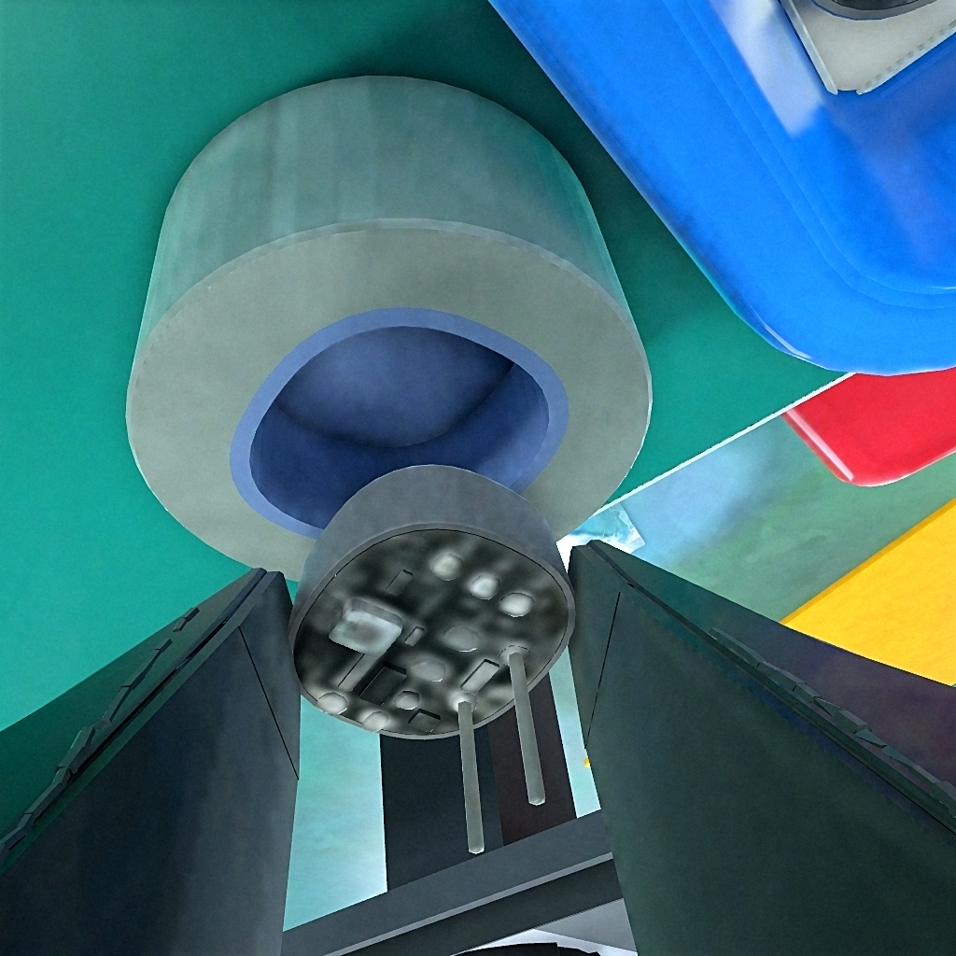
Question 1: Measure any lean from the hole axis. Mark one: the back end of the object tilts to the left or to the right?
left
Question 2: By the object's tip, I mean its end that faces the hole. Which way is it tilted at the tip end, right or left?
right
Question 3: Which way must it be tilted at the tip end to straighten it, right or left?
left
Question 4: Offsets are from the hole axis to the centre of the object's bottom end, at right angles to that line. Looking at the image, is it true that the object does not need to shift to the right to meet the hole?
Yes
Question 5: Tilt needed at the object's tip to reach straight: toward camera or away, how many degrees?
Toward, 14°
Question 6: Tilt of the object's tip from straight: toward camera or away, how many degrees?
Away, 14°
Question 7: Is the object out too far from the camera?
Yes
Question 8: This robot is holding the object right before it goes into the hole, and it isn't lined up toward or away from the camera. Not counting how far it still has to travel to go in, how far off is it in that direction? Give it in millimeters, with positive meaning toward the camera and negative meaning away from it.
-12 mm
